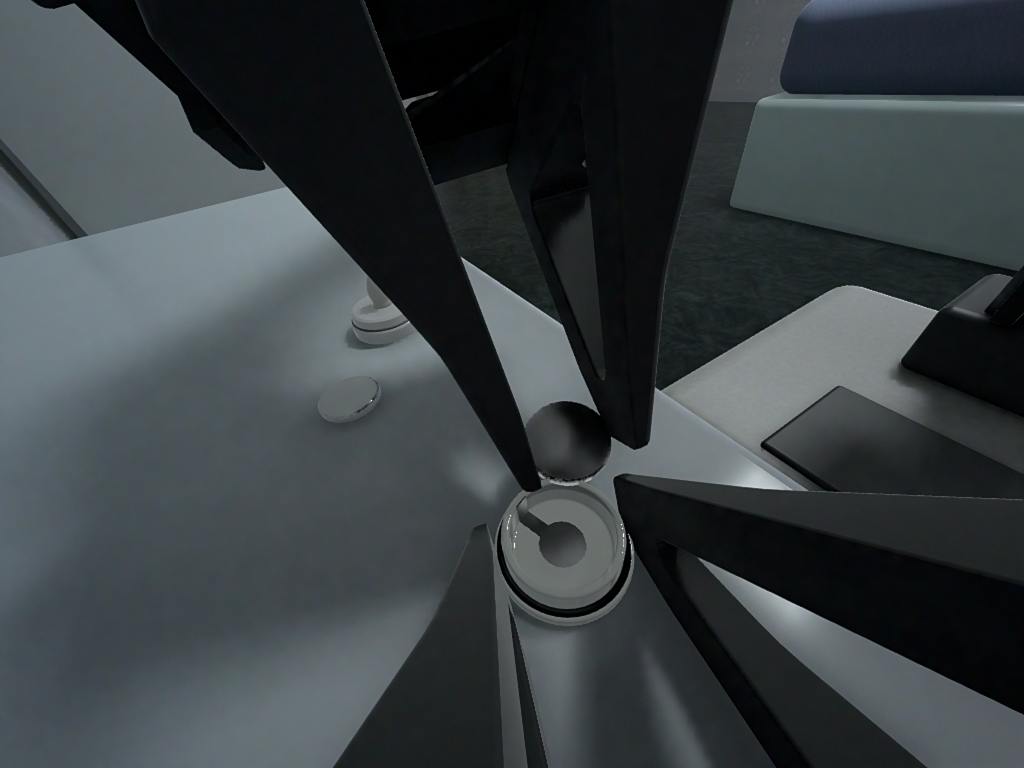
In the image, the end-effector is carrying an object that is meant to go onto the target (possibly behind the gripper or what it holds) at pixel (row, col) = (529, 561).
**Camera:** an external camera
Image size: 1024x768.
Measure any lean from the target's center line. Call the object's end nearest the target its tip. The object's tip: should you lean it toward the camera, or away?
toward

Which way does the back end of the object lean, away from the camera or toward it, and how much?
Toward the camera, 15 degrees.

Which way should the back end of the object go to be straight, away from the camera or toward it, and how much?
Away from the camera, 15 degrees.

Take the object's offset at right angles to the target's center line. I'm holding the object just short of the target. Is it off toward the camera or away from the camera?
It's off away from the camera.

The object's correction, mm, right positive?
-1.4 mm

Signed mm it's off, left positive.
-1.4 mm

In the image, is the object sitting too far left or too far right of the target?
Right
